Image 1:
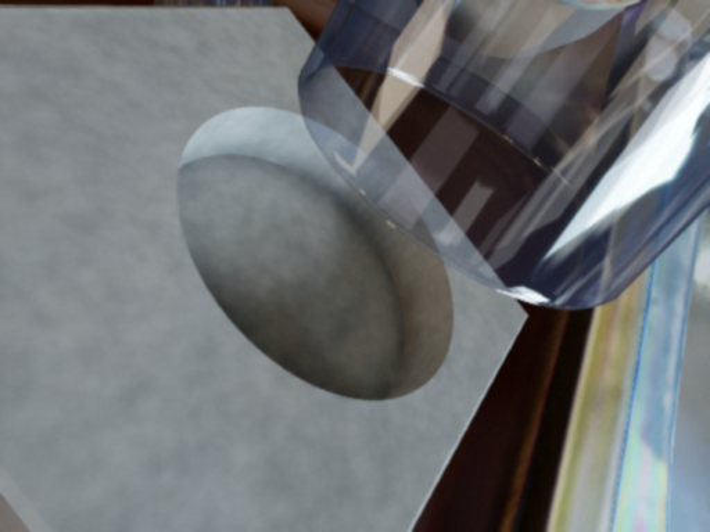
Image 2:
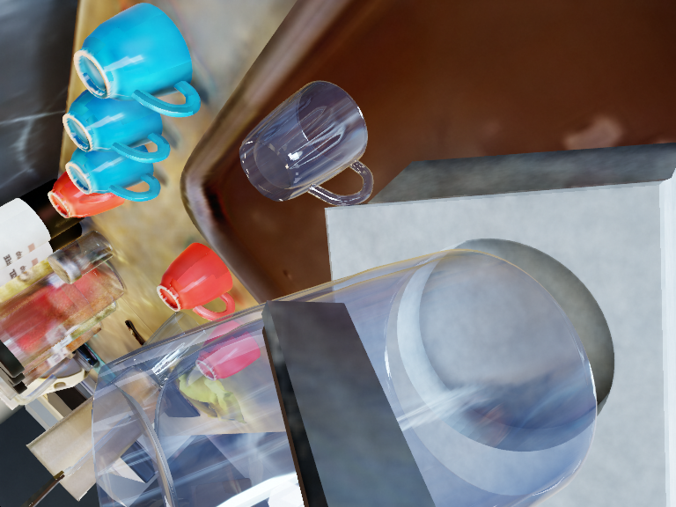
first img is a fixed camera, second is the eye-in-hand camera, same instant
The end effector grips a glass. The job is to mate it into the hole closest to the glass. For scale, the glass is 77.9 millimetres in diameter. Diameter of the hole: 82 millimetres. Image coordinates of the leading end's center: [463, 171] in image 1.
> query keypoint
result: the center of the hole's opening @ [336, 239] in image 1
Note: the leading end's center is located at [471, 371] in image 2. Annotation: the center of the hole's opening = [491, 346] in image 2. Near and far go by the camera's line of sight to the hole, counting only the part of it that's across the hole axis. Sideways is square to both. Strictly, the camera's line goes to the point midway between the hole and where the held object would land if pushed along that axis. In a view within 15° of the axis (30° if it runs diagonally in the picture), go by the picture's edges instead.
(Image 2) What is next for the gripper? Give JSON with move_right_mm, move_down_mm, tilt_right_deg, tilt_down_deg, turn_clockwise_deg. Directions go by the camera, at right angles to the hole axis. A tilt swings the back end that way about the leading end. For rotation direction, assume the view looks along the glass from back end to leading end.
{"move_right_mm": -6.1, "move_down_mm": 3.8, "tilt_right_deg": 15, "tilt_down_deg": 0, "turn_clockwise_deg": 0}

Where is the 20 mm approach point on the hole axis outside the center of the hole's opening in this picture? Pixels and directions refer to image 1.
[389, 193]

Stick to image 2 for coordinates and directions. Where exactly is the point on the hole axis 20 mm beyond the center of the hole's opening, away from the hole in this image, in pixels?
[471, 362]

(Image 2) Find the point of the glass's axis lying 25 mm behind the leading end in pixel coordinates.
[417, 394]

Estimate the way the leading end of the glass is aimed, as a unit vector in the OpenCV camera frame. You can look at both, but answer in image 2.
[0.78, -0.11, 0.62]

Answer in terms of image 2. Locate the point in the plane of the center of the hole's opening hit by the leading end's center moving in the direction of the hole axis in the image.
[508, 339]

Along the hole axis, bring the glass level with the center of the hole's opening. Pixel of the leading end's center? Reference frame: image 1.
[358, 255]
